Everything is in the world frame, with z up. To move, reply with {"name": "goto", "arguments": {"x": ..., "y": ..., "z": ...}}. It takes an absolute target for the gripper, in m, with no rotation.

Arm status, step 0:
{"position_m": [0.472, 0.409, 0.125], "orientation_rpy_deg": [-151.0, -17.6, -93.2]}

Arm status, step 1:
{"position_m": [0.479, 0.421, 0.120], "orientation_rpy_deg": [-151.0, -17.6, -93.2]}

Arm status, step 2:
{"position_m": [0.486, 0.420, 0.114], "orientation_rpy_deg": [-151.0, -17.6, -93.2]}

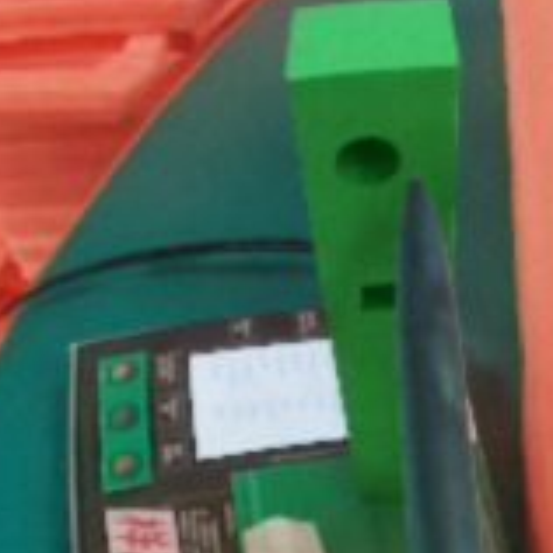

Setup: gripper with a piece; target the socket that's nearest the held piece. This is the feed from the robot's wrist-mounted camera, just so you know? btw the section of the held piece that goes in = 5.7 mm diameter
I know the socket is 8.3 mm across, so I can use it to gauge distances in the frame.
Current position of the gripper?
[0.486, 0.420, 0.114]
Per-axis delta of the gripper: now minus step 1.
[0.007, -0.001, -0.006]
